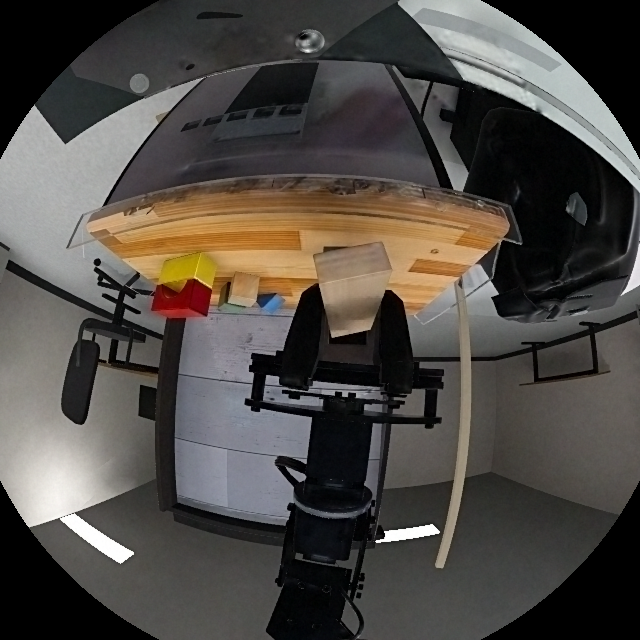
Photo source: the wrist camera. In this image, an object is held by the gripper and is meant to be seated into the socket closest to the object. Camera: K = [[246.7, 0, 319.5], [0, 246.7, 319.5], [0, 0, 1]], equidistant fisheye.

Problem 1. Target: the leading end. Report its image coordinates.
[349, 324]
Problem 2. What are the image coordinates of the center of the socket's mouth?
[348, 333]
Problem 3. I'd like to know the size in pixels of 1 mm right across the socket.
1.3
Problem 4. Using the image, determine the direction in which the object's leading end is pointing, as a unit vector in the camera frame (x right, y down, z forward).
[0.09, 0.27, 0.96]
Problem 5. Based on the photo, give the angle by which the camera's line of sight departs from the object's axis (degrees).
14 degrees
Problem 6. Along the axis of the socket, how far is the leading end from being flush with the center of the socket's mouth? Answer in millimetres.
Hard to tell when looking along the axis: probably 0 to 20 mm. A side view would help.
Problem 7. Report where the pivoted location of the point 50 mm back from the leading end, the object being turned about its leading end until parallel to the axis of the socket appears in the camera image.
[351, 300]
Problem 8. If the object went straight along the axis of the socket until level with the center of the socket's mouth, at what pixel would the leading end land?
[348, 327]
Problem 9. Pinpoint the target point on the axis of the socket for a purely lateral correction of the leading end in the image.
[348, 330]
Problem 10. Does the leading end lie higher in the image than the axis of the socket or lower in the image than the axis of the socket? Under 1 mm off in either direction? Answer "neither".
Higher
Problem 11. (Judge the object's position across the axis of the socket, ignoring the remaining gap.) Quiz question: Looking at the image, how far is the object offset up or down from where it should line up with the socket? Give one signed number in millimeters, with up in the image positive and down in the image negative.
+4.6 mm
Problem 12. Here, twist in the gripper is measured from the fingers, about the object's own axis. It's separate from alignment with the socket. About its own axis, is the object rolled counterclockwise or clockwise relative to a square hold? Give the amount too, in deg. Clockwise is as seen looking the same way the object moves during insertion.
Counterclockwise, 17 degrees
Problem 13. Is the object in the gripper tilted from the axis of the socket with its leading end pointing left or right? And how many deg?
0 degrees
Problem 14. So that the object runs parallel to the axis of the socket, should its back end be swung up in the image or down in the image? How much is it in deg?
0 degrees
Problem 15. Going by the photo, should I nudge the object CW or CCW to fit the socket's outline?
Nudge it 14° CW.
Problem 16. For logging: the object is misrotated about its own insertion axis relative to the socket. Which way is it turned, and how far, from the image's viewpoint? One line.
counterclockwise 14 degrees
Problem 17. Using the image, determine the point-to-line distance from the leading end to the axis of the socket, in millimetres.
4.6 mm
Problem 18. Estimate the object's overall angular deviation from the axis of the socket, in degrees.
0 degrees
